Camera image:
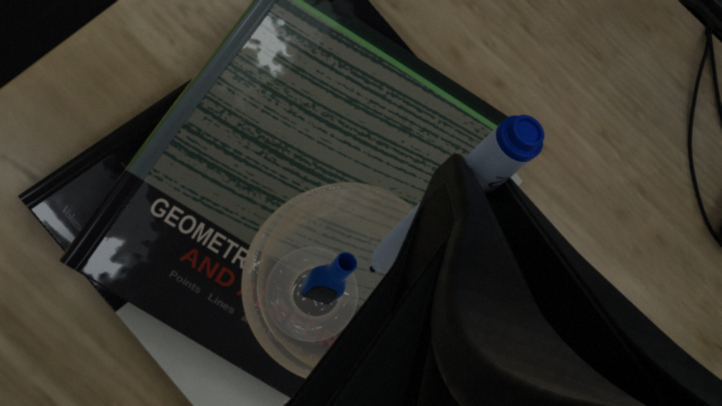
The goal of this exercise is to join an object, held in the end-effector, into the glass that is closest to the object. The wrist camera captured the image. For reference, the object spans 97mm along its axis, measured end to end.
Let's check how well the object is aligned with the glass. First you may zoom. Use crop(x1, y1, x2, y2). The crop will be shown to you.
crop(110, 6, 510, 406)
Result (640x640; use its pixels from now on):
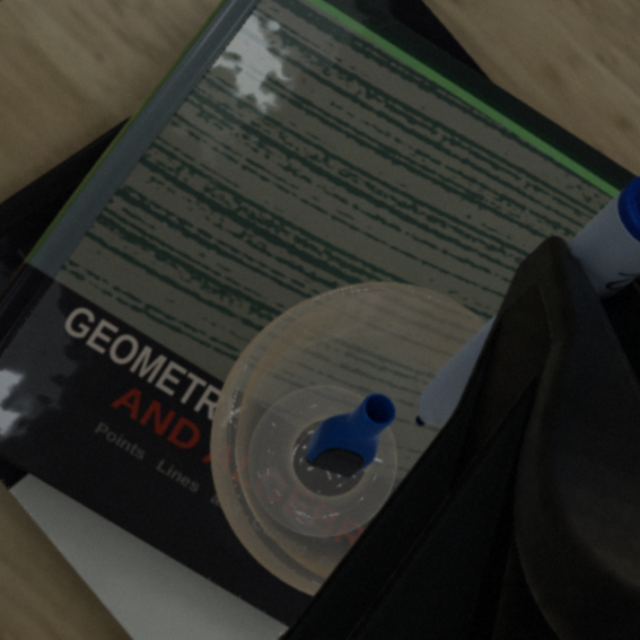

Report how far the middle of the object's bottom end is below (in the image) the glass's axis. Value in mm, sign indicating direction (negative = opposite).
-1

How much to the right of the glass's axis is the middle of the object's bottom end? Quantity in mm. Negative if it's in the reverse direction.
1

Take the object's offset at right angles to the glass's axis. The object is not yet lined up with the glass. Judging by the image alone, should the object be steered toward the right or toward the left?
Toward the left

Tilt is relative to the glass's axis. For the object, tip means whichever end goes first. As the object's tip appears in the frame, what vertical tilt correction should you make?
Tip tilted up

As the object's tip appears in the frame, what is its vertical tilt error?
Tip tilted down
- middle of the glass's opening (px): (388, 436)
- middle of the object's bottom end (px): (419, 421)
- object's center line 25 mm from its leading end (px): (462, 383)
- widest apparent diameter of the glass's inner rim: 301 px
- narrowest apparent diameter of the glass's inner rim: 291 px
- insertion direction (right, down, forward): [-0.21, 0.20, 0.96]

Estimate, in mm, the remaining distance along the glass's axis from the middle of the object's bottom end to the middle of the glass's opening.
Unclear from nearly end-on: roughly 25 to 49 mm. A side view would help.
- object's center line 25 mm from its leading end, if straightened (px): (448, 410)
